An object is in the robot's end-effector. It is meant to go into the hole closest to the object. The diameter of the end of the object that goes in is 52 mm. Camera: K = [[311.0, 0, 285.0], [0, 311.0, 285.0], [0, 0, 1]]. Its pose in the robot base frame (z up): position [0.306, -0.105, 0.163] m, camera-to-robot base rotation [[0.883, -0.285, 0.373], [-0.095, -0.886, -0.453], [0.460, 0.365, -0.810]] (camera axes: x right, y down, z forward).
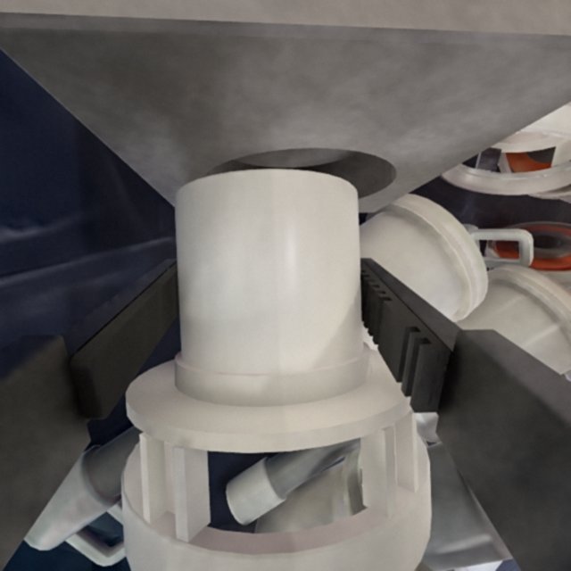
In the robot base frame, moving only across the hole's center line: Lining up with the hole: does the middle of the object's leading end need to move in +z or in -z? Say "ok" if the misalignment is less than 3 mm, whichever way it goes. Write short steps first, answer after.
Move right ≈ 9.2 mm, along [0.89, -0.06, 0.45]
Move away from the camera ≈ 4.2 mm, along [0.38, -0.43, -0.82]
z: 9.2 × 0.45 + 4.2 × -0.82 = 0.7 mm
=> ok
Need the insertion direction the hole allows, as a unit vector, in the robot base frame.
[0.24, 0.90, -0.36]
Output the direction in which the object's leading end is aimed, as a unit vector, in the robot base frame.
[0.24, 0.90, -0.37]
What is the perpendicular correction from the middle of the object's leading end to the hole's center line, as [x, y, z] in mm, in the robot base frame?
[9.8, -2.4, 0.7]
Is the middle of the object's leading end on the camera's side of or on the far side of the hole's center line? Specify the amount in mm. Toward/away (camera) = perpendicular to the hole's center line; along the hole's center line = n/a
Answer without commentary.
4.2 mm to the camera's side
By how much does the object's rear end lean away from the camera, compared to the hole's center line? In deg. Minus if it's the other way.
0
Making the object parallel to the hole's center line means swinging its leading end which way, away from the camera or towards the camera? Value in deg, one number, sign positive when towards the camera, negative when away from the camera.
0
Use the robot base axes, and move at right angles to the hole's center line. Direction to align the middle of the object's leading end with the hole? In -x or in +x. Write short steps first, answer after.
Move right ≈ 9.2 mm, along [0.89, -0.06, 0.45]
Move away from the camera ≈ 4.2 mm, along [0.38, -0.43, -0.82]
x: 9.2 × 0.89 + 4.2 × 0.38 = 9.8 mm
=> +x
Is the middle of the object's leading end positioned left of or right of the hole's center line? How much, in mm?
9.2 mm left
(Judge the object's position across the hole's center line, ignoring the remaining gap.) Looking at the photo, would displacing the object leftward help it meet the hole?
No
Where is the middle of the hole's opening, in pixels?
x=297, y=187
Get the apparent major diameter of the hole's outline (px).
196
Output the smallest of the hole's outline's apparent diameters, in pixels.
59
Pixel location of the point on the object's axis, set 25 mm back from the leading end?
x=270, y=284
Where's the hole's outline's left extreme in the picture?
x=203, y=191
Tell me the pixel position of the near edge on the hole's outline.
x=302, y=148
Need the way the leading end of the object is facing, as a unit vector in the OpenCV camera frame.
[-0.04, -1.00, -0.02]
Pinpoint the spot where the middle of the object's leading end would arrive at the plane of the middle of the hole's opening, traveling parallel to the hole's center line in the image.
x=266, y=184
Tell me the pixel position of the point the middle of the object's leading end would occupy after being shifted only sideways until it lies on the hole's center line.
x=297, y=202
